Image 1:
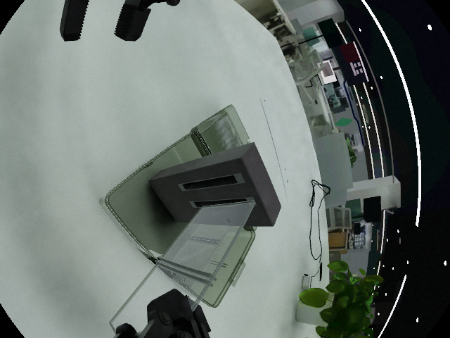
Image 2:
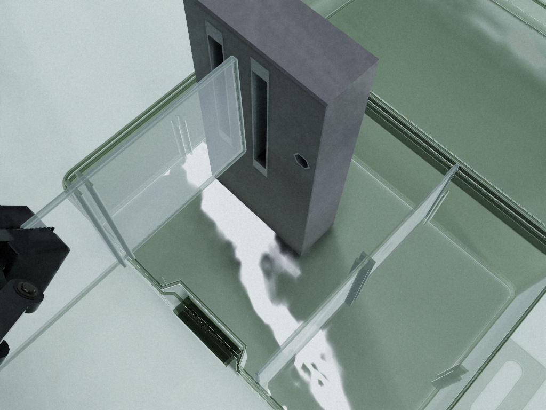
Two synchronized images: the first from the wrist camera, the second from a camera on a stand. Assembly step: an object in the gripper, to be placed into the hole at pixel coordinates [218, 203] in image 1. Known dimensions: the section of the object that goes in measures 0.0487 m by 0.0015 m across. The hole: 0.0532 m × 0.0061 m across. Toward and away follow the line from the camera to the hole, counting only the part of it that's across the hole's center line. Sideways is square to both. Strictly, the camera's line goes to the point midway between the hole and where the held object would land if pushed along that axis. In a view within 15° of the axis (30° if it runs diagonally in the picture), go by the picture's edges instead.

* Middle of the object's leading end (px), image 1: (225,204)
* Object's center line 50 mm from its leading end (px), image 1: (184,263)
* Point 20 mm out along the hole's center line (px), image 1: (204,222)
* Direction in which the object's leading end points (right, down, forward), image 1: [0.45, -0.54, 0.71]
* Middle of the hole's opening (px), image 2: (259,125)
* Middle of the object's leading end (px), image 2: (240,108)
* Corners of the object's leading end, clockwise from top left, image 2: (233,53), (237,56), (246,151), (243,149)
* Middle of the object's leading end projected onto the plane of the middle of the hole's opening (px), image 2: (252,98)
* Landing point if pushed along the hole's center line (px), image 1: (229,199)

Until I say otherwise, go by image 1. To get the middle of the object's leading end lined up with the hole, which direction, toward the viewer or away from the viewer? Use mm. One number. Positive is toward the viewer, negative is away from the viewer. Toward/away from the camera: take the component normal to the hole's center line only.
-12.0

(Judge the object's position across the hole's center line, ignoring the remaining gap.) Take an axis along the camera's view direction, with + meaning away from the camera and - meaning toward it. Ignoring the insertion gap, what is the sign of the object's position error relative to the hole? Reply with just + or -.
-

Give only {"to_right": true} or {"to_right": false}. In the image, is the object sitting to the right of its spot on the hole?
{"to_right": true}

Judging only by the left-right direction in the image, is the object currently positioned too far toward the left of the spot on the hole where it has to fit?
No

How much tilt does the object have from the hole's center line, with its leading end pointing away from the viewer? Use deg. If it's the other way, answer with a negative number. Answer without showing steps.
0

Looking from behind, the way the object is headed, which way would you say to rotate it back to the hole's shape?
Clockwise.

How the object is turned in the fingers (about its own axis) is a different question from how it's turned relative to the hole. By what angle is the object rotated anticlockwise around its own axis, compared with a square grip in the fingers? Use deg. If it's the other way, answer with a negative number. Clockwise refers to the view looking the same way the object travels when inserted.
0

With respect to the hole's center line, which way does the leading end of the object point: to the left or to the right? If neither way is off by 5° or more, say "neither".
neither

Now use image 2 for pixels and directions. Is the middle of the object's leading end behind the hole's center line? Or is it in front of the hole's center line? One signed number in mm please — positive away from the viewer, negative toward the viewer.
-10.1

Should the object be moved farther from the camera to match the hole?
Yes
